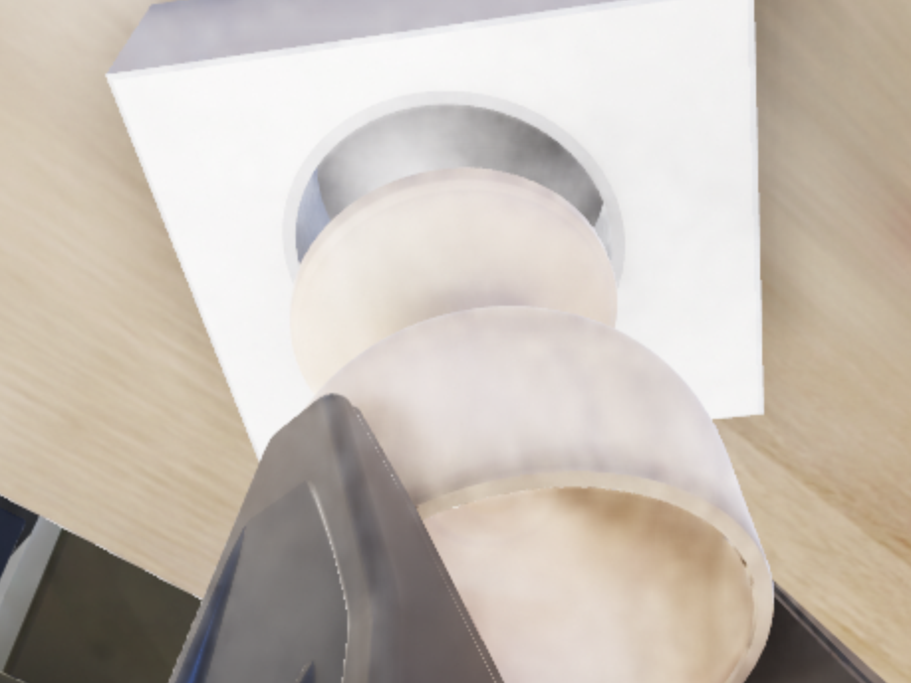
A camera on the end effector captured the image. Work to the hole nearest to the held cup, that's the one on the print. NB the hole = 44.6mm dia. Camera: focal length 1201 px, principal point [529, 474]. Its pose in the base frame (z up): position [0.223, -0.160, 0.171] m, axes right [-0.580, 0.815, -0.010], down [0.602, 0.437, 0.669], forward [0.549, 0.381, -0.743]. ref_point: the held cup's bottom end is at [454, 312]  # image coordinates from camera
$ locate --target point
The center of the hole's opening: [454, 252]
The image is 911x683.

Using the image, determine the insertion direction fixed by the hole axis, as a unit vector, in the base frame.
[0.00, 0.00, -1.00]
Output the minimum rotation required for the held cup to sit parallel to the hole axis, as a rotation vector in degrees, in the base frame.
[9, 6, 0]
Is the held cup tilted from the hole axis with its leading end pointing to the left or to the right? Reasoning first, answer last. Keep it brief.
Leading end at [454, 312]
50 mm back along its center line: [520, 601]
If it were straight, that would be at [424, 607]
The difference has a component of 94.2 px to the right
At about 10.32 px/mm, that's 94.2 / 10.32 = 9.1 mm
Its back end leans asin(9.1 / 50) = 10° that way, so its leading end points to the left
Answer: left
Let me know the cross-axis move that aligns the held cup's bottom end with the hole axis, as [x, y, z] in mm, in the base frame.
[3.1, 0.7, 0.0]
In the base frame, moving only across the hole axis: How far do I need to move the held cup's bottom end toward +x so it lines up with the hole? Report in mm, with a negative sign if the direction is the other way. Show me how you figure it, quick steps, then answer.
Move to the right ≈ -0.9 mm, along [-0.47, 0.88, 0.00]
Move further from the camera ≈ 3.0 mm, along [0.88, 0.47, 0.00]
x: -0.9 × -0.47 + 3.0 × 0.88 = 3.1 mm
Answer: 3.1
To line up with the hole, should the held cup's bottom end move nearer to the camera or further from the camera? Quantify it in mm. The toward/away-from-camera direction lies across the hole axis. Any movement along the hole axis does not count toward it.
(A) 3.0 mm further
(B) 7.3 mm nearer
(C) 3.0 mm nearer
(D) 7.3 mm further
A
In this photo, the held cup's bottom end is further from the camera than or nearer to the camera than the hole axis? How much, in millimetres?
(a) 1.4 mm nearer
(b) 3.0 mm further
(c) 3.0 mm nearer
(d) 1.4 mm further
c
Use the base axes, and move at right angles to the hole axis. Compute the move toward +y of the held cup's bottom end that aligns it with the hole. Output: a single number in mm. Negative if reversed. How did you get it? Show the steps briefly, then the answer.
Move to the right ≈ -0.9 mm, along [-0.47, 0.88, 0.00]
Move further from the camera ≈ 3.0 mm, along [0.88, 0.47, 0.00]
y: -0.9 × 0.88 + 3.0 × 0.47 = 0.6 mm
Answer: 0.6
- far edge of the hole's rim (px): [441, 377]
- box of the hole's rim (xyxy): [295, 104, 611, 376]
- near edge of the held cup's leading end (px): [469, 163]
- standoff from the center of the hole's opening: 19.1 mm
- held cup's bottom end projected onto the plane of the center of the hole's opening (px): [462, 234]
